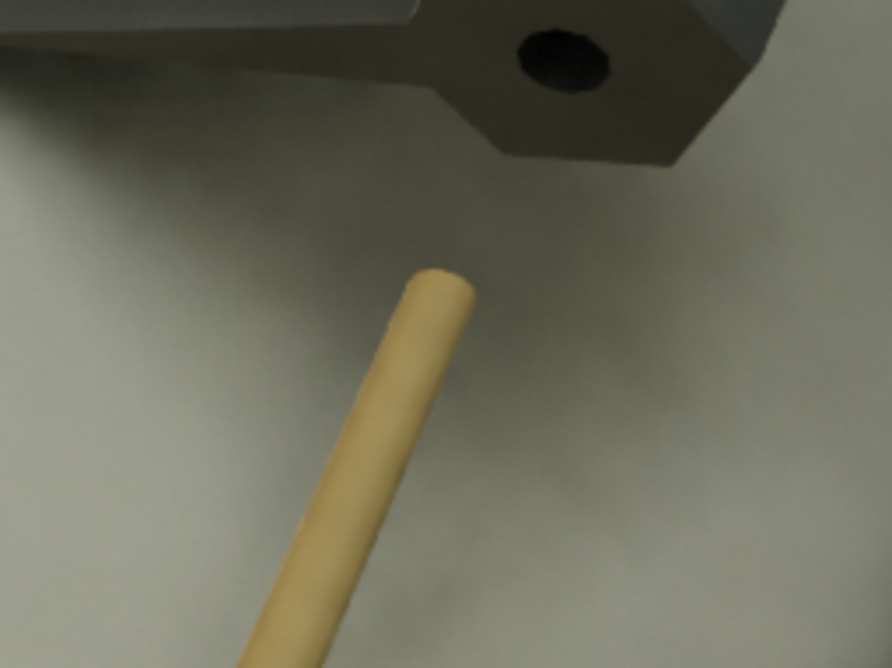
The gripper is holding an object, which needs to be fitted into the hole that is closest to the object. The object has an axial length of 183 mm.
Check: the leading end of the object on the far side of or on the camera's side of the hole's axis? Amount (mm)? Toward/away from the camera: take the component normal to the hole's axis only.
far side, 9.0 mm

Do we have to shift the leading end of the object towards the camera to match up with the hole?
yes

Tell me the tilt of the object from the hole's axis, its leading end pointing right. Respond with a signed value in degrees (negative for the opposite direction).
0

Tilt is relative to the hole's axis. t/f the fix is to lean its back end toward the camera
false

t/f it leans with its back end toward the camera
true

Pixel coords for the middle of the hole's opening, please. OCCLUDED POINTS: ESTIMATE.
(563, 61)

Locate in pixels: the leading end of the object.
(442, 291)

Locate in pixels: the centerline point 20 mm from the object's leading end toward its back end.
(324, 563)

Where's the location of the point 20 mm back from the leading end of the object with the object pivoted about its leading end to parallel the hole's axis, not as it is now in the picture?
(318, 573)

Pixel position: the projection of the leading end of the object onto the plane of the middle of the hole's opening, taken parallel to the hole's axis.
(508, 142)

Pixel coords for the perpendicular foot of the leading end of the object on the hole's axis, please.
(492, 223)
